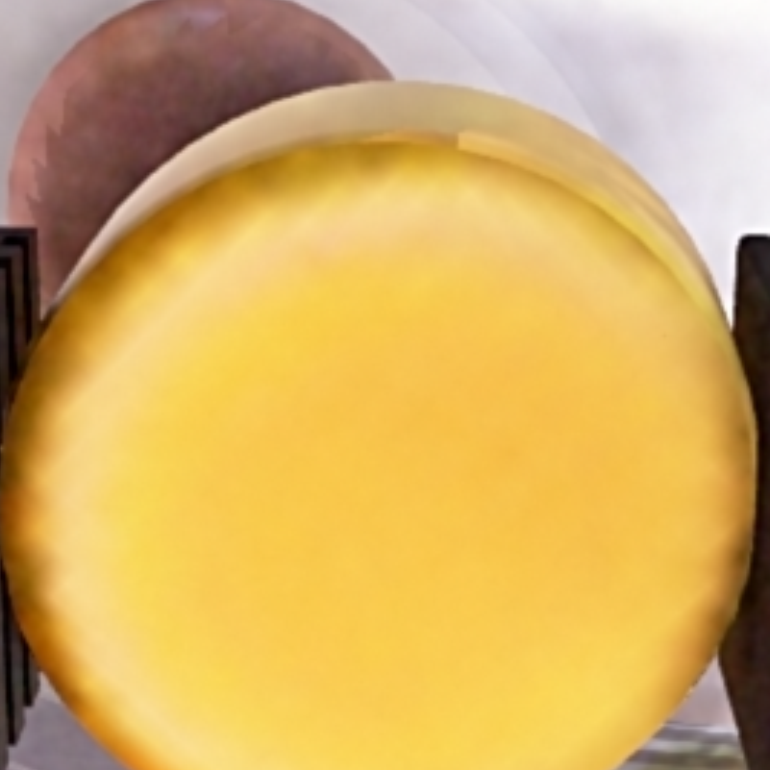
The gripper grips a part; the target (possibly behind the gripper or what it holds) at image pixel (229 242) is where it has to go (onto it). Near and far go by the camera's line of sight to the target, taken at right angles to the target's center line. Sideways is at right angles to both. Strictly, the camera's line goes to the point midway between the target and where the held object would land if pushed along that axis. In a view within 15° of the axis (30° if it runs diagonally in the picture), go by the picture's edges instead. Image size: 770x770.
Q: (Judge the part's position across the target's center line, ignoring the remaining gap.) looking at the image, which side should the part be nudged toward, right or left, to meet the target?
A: left

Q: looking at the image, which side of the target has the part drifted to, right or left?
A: right

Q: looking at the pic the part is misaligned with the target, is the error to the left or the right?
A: to the right

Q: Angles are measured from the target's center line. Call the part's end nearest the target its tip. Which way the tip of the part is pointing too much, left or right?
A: It points too much to the right.

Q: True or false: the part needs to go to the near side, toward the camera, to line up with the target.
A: True
